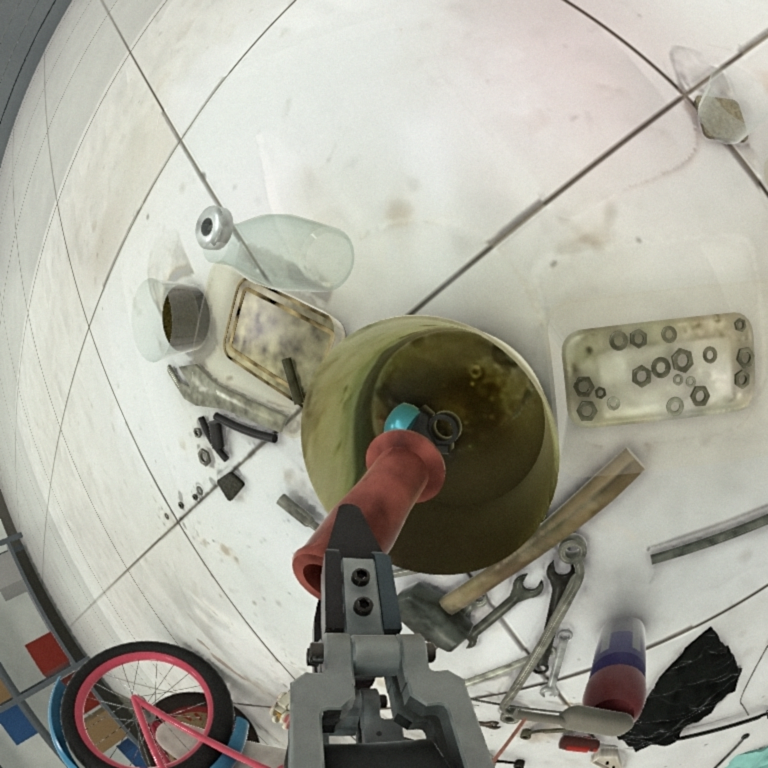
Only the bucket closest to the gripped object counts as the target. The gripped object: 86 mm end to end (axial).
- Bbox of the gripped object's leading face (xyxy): [368, 428, 445, 499]

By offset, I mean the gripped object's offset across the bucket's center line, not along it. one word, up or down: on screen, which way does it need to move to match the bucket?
down

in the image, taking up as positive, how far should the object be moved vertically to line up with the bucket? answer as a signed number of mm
-5.5 mm

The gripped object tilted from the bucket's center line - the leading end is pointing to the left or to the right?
Left

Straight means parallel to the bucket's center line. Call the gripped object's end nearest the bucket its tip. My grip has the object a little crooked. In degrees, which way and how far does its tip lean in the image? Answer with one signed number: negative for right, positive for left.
3°
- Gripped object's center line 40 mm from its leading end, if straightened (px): (370,497)
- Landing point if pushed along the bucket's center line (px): (421,451)
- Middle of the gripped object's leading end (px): (406,465)
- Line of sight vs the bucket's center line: 30°
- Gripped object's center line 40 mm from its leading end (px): (375,509)

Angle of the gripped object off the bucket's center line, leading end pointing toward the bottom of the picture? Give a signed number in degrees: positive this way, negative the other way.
-8
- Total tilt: 9°
